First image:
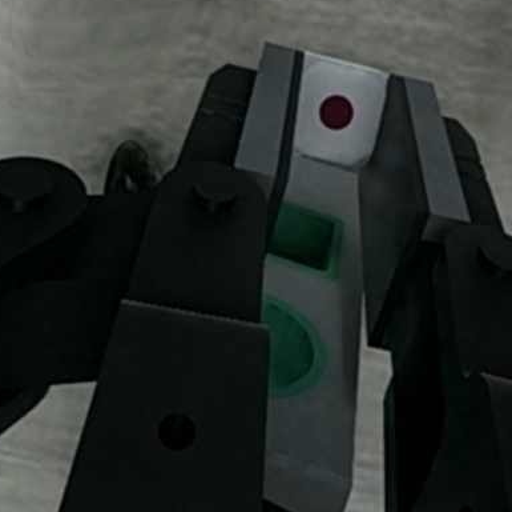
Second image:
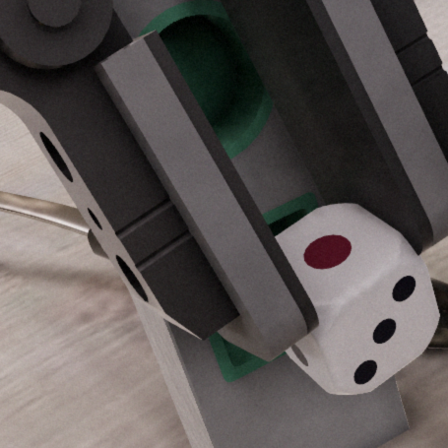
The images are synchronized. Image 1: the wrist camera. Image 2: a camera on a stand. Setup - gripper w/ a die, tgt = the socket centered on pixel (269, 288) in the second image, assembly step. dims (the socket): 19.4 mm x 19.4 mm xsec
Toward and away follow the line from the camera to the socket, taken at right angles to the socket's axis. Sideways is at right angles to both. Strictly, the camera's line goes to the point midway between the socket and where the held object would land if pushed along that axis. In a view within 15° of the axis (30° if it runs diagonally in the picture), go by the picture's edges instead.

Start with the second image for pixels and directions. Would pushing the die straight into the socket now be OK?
No. Tilt the die's back end 5° up in the image and 13° closer to the camera, pivoting on its leading end. Twist it 8° clockwise, as seen from its back end. Move the die 5 mm down in the image and 11 mm farther from the camera. Then slide it straight in.
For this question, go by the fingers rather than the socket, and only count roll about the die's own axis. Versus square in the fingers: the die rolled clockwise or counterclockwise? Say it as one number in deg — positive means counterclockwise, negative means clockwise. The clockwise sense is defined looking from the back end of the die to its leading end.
1
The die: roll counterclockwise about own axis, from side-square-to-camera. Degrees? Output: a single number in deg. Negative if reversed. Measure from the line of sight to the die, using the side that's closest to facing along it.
-23
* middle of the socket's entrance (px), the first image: [283, 230]
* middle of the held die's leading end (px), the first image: [319, 152]
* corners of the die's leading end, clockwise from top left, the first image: [272, 133], [356, 154], [371, 172], [276, 149]
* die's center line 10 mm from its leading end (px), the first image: [333, 95]
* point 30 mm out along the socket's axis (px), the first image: [328, 86]
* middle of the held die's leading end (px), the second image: [306, 268]
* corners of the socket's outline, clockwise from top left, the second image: [193, 260], [306, 206], [339, 314], [233, 369]
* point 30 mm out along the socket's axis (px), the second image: [373, 360]
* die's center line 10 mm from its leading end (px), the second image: [353, 306]
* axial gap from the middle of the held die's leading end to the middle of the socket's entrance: 22 mm
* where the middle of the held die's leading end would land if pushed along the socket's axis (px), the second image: [236, 226]
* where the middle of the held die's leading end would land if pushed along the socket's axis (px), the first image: [284, 265]
